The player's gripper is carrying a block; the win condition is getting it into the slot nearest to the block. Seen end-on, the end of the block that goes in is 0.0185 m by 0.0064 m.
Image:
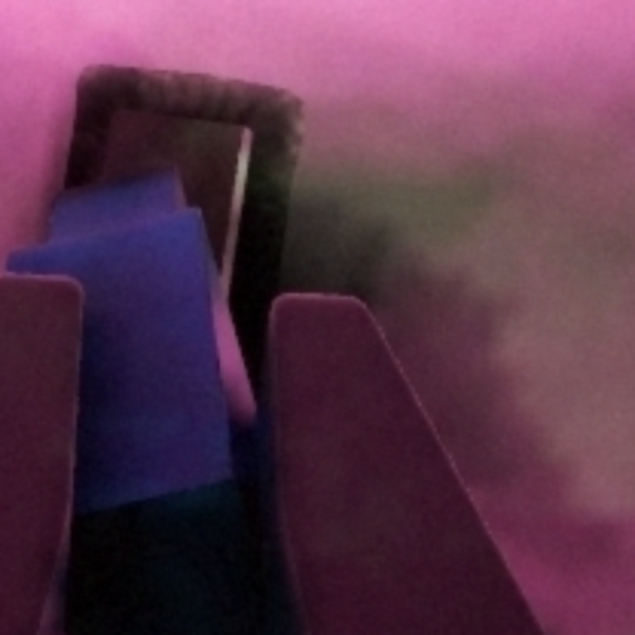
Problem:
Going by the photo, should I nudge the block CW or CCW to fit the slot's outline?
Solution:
Nudge it 23° CW.
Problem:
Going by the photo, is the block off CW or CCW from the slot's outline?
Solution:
It's off 23° CCW.
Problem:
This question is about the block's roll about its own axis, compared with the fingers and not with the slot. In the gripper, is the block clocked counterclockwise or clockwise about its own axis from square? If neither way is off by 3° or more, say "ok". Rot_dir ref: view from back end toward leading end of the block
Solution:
counterclockwise
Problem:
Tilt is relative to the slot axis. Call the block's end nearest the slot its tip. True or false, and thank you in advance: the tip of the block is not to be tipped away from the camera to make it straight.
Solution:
False
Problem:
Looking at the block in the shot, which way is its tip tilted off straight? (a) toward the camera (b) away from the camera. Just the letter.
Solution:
a
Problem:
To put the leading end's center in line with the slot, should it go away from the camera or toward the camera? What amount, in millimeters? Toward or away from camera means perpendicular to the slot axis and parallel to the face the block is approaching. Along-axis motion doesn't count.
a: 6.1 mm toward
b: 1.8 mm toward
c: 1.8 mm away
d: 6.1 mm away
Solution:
b
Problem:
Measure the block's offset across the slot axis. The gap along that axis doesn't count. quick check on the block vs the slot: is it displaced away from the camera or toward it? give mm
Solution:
away from the camera, 1.8 mm
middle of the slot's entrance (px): (158, 292)
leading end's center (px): (161, 335)
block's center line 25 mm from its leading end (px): (162, 580)
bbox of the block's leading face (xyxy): [53, 162, 262, 496]
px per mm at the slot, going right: 18.8
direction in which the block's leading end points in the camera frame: [-0.08, -0.44, 0.89]
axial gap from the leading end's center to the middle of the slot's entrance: 1.8 mm
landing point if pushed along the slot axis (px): (161, 324)
